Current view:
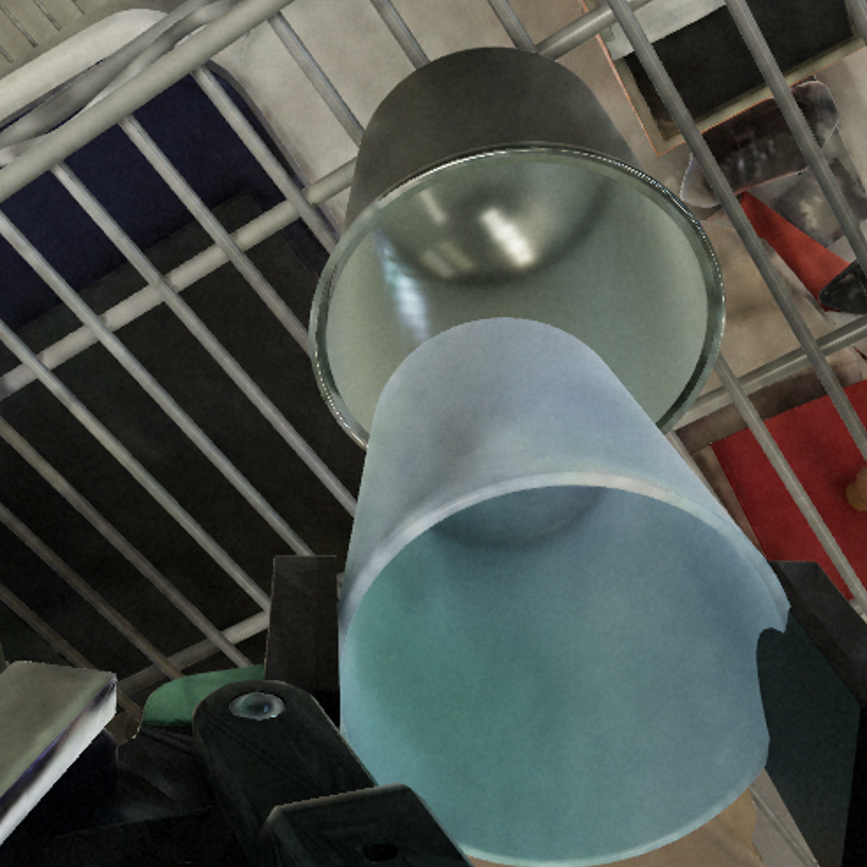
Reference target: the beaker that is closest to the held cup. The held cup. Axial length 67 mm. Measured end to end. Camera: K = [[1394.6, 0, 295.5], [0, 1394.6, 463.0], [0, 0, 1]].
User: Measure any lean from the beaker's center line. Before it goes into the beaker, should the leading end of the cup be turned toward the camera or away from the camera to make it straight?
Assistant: toward
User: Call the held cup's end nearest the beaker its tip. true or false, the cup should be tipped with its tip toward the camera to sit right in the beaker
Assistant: true
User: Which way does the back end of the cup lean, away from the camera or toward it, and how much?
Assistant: Toward the camera, 13 degrees.
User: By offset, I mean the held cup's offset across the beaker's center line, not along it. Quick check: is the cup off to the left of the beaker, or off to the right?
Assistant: It's off to the left.
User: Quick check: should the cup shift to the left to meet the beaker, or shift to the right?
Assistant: It should shift to the right.
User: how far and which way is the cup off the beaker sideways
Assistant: 5 mm left
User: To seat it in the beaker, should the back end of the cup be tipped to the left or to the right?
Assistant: left
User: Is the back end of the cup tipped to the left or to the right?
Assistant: right
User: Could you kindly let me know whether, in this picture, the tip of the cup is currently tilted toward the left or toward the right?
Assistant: The tip is tilted toward the left.
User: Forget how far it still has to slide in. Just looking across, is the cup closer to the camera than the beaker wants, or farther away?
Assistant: closer
